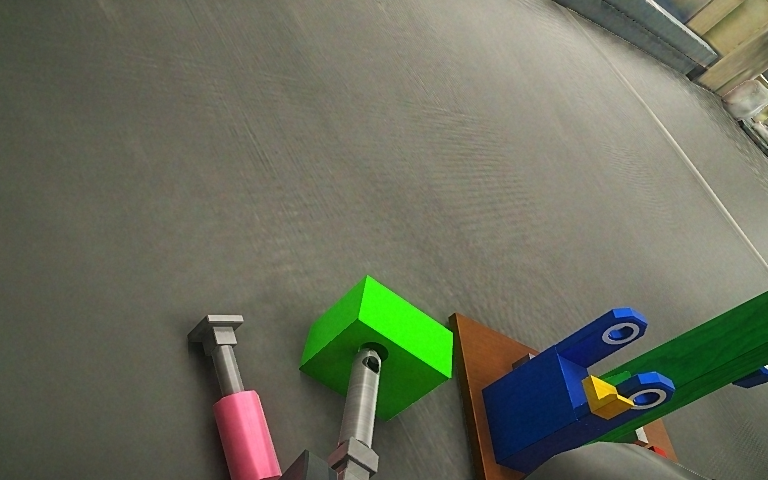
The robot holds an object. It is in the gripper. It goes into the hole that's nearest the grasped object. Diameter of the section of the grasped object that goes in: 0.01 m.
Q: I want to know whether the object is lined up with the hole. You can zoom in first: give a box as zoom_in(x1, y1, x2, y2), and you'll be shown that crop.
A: zoom_in(320, 330, 440, 450)
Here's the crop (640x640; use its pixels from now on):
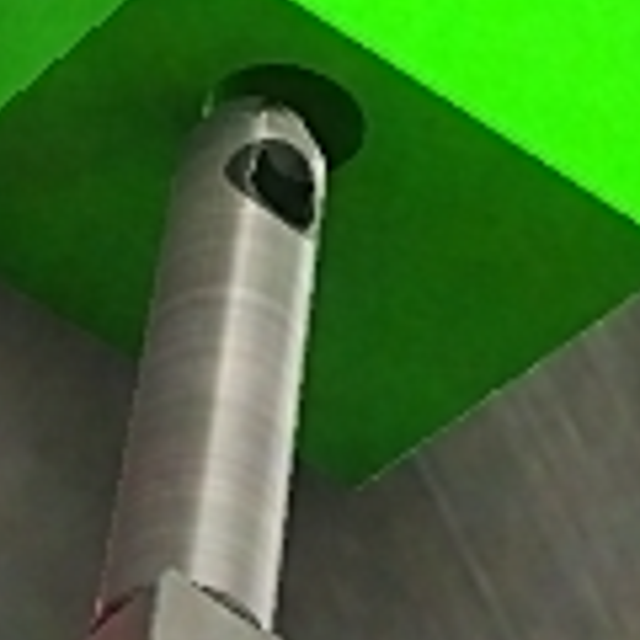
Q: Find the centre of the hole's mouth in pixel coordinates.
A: [284, 121]
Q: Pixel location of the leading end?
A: [255, 136]
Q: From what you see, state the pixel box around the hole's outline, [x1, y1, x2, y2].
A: [204, 64, 365, 176]
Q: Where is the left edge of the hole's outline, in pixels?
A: [204, 107]
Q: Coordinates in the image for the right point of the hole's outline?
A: [364, 135]
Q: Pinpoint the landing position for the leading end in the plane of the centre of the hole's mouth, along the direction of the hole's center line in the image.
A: [259, 116]
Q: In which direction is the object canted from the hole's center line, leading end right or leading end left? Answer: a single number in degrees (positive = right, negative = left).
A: -1
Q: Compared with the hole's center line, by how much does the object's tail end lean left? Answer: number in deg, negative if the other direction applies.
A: -1
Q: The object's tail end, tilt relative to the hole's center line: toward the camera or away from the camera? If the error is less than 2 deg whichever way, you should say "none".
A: toward
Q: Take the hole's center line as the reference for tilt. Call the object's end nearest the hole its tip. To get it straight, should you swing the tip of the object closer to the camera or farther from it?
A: closer
